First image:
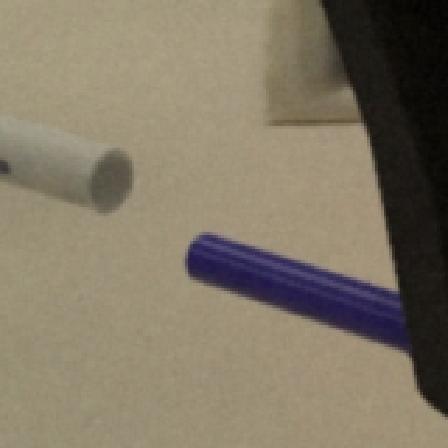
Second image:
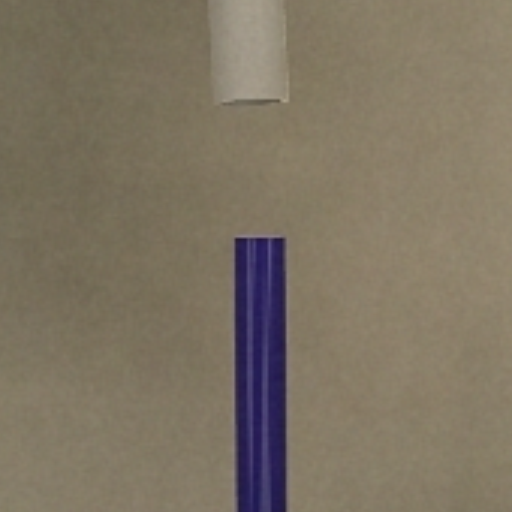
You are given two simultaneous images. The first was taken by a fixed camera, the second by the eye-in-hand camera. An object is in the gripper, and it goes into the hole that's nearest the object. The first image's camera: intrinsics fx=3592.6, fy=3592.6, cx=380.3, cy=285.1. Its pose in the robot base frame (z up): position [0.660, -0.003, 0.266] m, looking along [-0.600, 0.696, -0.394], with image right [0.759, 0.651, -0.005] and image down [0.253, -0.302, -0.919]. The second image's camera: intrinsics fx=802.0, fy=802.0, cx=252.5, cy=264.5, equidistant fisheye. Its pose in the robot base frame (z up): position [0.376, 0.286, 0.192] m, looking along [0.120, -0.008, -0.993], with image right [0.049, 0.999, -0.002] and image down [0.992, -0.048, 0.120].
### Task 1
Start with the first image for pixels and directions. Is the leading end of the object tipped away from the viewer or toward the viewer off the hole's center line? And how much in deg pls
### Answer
3° away
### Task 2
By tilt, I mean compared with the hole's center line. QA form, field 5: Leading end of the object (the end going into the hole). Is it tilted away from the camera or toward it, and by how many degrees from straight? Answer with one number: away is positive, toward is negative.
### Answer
3°
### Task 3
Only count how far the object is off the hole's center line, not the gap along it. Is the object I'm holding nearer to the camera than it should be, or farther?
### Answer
It's farther than it should be.
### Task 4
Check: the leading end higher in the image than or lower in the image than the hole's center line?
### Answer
lower
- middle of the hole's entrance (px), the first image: [110, 181]
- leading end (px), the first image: [203, 257]
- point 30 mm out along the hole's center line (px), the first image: [292, 239]
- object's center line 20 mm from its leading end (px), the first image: [323, 296]
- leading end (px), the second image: [259, 236]
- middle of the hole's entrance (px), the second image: [251, 102]
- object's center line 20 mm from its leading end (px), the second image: [260, 404]
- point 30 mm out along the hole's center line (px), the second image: [264, 374]
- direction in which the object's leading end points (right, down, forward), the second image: [-0.01, -1.00, -0.09]
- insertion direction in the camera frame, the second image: [-0.05, -0.99, -0.11]
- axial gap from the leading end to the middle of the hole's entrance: 15.1 mm
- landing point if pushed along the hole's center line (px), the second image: [253, 107]
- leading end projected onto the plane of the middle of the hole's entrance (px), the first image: [113, 228]
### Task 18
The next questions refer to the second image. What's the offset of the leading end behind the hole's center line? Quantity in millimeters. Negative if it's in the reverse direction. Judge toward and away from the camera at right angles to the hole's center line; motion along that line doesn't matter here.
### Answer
6.2
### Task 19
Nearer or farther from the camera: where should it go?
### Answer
nearer
